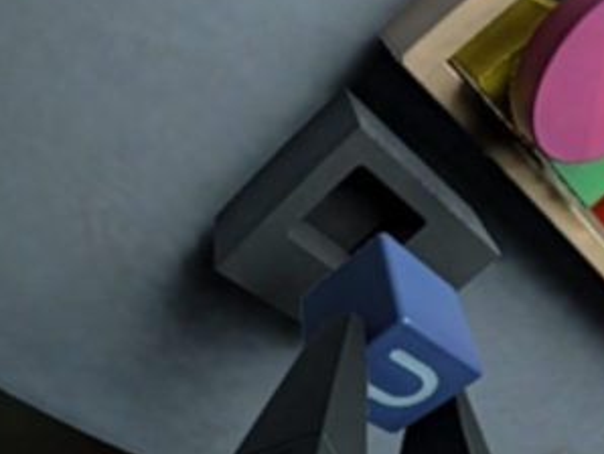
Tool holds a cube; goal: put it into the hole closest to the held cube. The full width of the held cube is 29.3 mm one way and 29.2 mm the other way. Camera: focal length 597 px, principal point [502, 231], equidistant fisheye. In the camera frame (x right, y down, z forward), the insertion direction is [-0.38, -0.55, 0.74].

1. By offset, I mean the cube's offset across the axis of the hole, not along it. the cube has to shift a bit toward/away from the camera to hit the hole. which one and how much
toward, 2.1 mm
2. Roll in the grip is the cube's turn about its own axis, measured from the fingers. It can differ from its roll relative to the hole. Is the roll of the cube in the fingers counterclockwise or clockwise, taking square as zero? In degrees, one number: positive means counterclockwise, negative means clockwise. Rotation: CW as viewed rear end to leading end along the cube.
-2
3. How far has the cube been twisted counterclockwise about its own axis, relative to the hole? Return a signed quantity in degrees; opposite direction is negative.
0
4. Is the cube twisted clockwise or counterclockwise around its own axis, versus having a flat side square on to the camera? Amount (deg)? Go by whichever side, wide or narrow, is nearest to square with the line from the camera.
Counterclockwise, 34°
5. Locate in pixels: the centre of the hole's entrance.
[358, 228]
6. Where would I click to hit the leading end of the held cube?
[378, 294]
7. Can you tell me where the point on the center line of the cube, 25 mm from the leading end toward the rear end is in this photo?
[395, 369]
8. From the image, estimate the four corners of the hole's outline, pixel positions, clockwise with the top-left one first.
[284, 234], [360, 162], [429, 222], [357, 286]
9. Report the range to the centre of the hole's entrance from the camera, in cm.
17.1 cm
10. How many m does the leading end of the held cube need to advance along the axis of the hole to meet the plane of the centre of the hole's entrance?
0.0267 m
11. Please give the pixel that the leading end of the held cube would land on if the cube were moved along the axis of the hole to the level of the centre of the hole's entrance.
[357, 234]
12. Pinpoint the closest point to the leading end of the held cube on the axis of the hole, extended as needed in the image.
[378, 287]
